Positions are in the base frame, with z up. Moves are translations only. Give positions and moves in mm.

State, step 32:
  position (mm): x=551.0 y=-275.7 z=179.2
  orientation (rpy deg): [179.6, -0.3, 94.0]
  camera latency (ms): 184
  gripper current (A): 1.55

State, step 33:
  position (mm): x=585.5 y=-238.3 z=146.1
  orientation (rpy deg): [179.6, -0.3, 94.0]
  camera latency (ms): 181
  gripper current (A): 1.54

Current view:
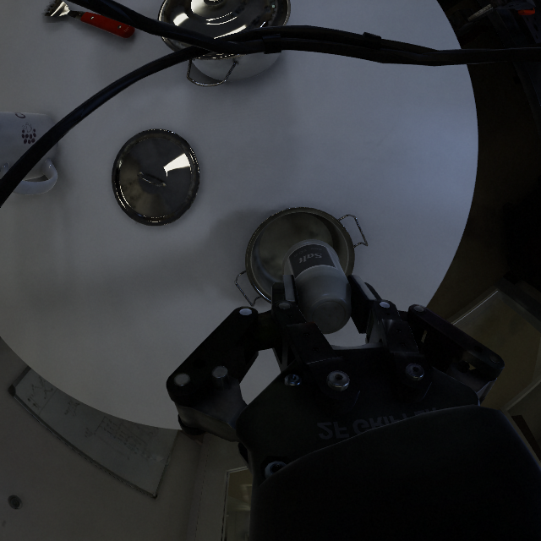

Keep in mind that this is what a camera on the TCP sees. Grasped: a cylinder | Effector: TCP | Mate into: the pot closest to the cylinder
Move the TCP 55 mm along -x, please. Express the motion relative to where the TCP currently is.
x=-55.0 y=0.0 z=0.0
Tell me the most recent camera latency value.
181 ms
